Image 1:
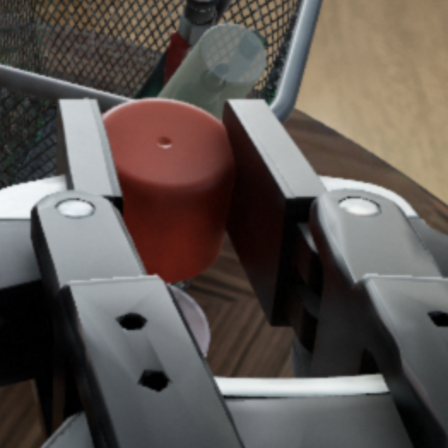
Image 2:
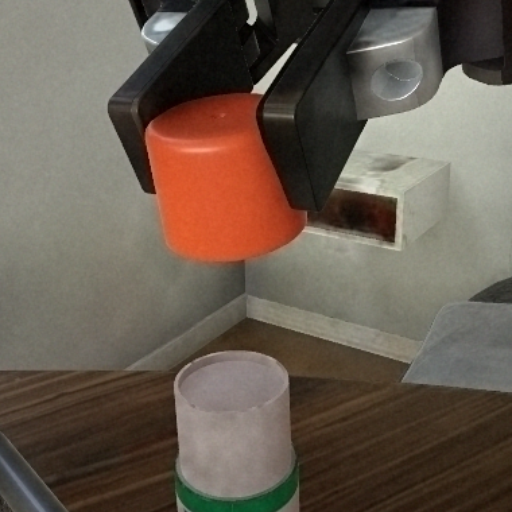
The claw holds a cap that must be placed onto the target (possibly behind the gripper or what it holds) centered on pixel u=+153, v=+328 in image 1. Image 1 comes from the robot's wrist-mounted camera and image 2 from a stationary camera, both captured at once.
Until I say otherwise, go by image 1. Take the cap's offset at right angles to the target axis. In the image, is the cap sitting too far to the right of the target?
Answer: No

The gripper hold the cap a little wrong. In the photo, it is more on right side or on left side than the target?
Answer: Left side

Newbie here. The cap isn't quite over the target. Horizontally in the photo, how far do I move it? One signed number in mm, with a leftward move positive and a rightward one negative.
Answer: -4.3 mm

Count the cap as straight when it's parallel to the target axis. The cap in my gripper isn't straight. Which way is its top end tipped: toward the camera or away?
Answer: Away from the camera.

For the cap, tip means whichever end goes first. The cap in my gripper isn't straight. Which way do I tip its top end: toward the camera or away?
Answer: Toward the camera.

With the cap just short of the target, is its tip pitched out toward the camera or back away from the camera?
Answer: Out toward the camera
